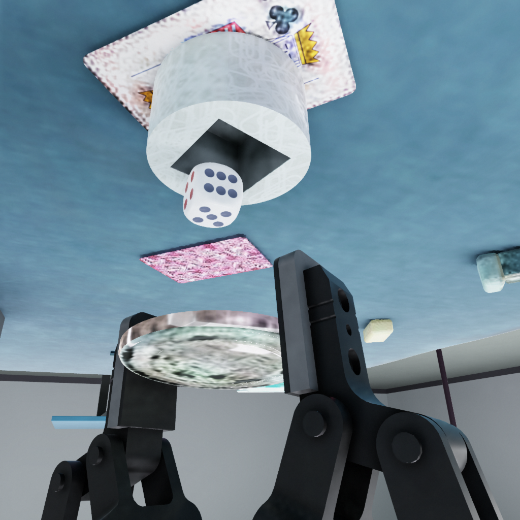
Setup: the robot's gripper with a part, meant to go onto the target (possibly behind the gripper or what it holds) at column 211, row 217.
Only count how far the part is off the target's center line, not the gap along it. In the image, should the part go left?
Yes
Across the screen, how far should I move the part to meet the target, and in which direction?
4 mm to the left
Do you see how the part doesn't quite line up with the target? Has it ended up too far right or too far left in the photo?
It's ended up too far right.
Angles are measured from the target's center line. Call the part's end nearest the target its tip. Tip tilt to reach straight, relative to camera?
8° toward the camera.
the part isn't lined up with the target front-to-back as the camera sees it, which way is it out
back, away from the camera
